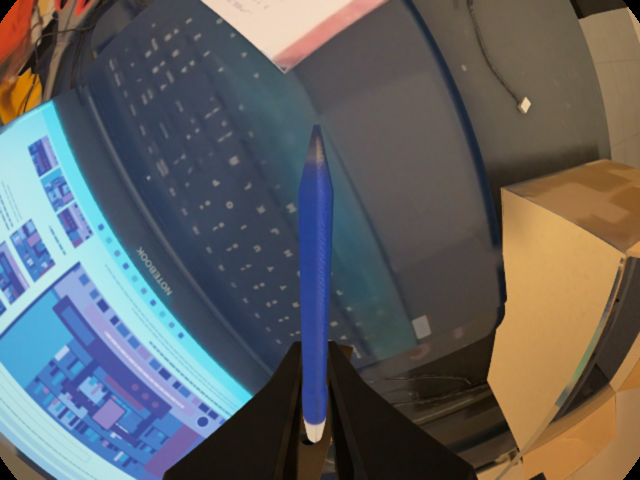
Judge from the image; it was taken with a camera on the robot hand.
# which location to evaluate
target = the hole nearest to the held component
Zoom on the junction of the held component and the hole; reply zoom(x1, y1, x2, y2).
zoom(270, 380, 370, 480)
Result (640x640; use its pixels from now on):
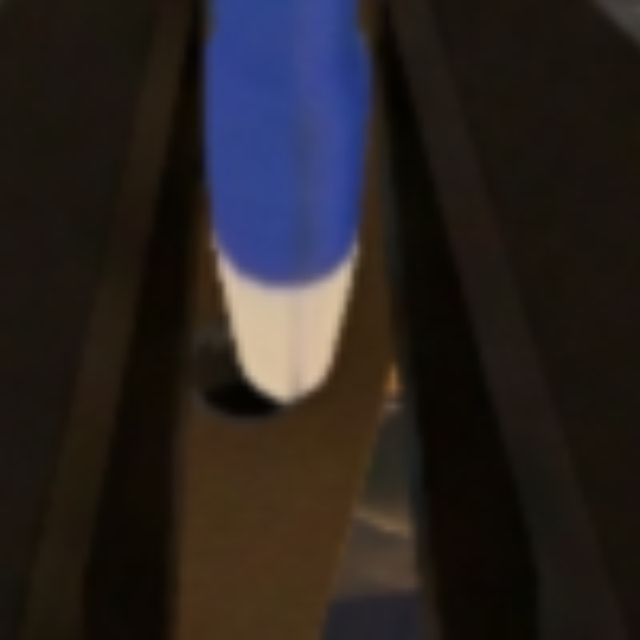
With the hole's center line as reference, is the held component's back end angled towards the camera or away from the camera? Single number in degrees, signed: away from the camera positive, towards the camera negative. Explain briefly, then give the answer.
If it were straight, the held component would be seen about 23° from end-on
It's seen about 23° from end-on
Its back end leans 23 - 23 = 0°
Answer: 0
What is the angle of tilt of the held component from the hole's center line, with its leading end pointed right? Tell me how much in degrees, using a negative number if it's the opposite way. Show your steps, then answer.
Leading end at (285, 388)
50 mm back along its center line: (285, 138)
If it were straight, that would be at (329, 138)
The difference has a component of 43.1 px left
At about 13.47 px/mm, that's 43.1 / 13.47 = 3.2 mm
Its back end leans asin(3.2 / 50) = 4° that way, so its leading end points right
Answer: 4
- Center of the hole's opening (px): (246, 372)
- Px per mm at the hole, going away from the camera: 8.7
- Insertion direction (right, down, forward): [-0.08, 0.91, 0.40]
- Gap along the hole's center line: 0.3 mm
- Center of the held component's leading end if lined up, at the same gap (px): (246, 371)
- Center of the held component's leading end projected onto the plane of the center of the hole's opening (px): (285, 389)
